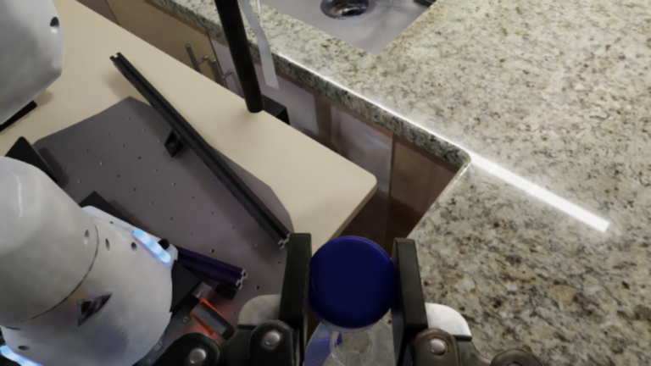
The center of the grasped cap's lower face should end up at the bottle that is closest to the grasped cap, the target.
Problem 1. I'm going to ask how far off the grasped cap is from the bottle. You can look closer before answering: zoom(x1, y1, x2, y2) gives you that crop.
zoom(270, 200, 430, 360)
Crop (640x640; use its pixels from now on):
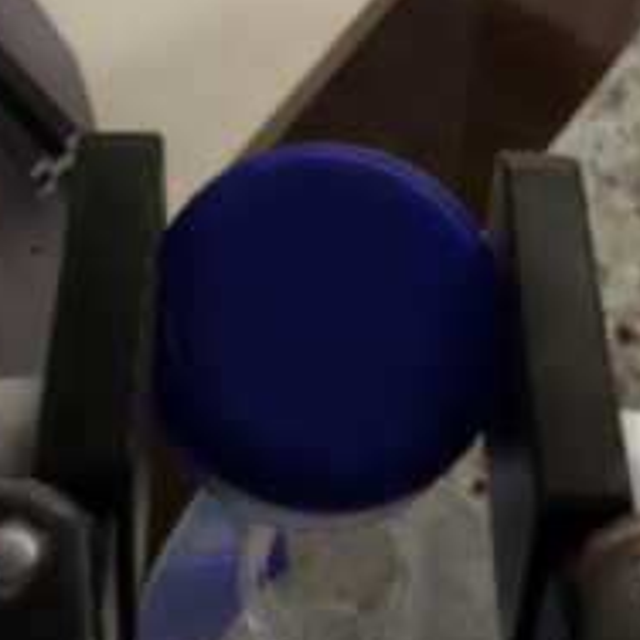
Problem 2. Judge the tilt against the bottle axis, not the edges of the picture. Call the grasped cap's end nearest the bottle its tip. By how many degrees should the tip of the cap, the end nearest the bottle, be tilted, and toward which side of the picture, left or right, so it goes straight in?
5° to the right
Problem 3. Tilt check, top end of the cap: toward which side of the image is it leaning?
Right
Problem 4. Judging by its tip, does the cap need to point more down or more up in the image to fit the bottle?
down
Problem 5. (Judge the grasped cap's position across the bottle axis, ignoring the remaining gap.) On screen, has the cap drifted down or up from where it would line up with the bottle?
Down
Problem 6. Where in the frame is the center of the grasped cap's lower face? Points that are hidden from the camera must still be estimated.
(312, 364)
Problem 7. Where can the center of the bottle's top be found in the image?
(331, 547)
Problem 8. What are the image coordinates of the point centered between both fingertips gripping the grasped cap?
(320, 219)
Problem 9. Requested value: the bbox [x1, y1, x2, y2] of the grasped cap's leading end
[149, 205, 475, 535]
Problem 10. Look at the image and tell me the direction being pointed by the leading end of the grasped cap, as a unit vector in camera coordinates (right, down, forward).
[0.00, 0.42, 0.91]
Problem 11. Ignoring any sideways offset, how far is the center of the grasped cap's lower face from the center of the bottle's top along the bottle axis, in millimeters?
Hard to tell from nearly end-on: probably 106 to 134 mm. A look from the side would settle it.
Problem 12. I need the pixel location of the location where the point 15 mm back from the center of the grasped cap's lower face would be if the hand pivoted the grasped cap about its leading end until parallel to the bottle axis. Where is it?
(306, 302)
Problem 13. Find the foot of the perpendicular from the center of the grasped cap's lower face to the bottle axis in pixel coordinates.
(297, 241)
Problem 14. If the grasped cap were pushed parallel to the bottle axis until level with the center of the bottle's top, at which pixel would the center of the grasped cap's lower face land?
(342, 631)
